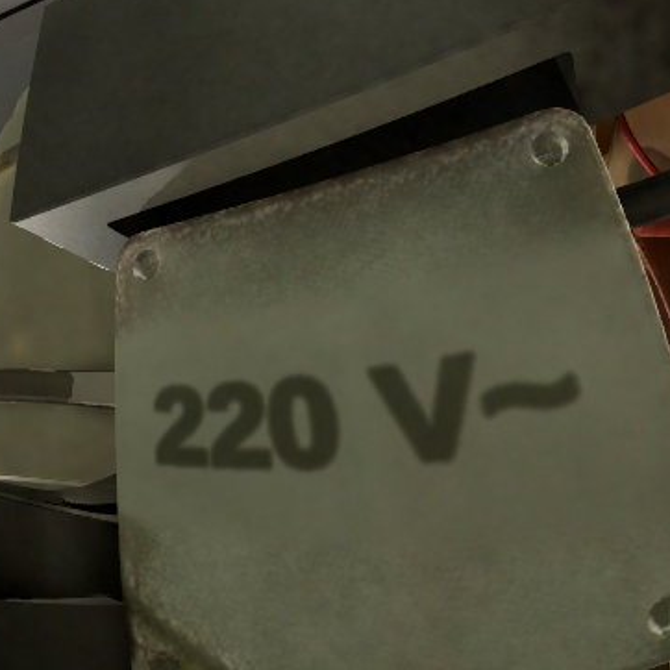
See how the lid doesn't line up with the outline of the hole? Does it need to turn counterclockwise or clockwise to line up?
counterclockwise
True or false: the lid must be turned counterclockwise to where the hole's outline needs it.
True
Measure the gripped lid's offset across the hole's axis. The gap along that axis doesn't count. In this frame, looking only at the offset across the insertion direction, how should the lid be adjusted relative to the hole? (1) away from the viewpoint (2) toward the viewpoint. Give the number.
2
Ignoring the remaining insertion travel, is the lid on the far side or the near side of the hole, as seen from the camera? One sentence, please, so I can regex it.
It is on the far side.
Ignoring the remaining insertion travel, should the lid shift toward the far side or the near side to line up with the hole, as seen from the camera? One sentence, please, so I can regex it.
It should shift toward the near side.
